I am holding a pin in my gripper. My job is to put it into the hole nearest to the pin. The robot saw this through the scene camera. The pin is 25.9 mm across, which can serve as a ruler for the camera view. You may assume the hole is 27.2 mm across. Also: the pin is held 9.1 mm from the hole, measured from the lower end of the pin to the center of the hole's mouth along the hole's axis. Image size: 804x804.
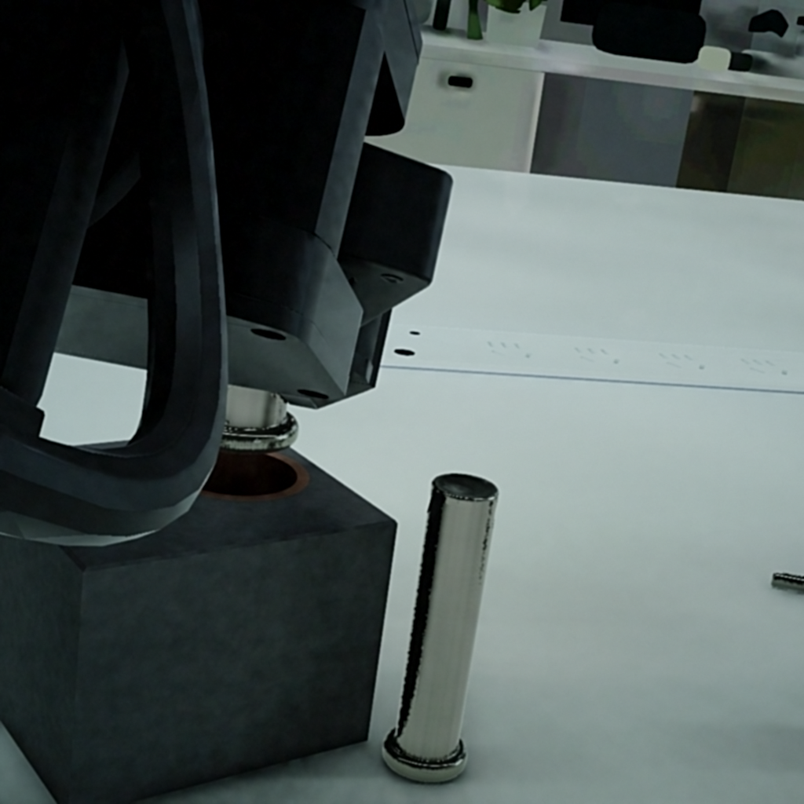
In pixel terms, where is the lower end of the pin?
(237, 435)

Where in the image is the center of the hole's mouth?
(234, 471)

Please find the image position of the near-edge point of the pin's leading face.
(235, 456)

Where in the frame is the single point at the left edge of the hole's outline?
(171, 465)

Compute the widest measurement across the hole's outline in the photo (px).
126

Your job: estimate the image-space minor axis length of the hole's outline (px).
46

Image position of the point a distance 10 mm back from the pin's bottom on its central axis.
(241, 390)

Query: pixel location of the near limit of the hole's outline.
(232, 495)

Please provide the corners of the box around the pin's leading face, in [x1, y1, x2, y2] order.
[176, 414, 297, 456]

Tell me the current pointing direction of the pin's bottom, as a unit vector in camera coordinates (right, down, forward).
[-0.13, 0.95, 0.30]

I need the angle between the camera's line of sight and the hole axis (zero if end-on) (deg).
68.4

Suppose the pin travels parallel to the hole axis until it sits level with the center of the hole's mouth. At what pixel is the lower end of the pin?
(233, 474)

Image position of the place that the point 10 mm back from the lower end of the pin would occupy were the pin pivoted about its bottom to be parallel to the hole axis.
(241, 390)

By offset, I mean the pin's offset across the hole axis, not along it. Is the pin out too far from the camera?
No

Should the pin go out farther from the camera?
Yes

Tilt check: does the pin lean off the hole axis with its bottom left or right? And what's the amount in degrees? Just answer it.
0.2° left

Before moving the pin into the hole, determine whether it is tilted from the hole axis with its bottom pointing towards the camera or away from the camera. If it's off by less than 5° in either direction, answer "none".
none
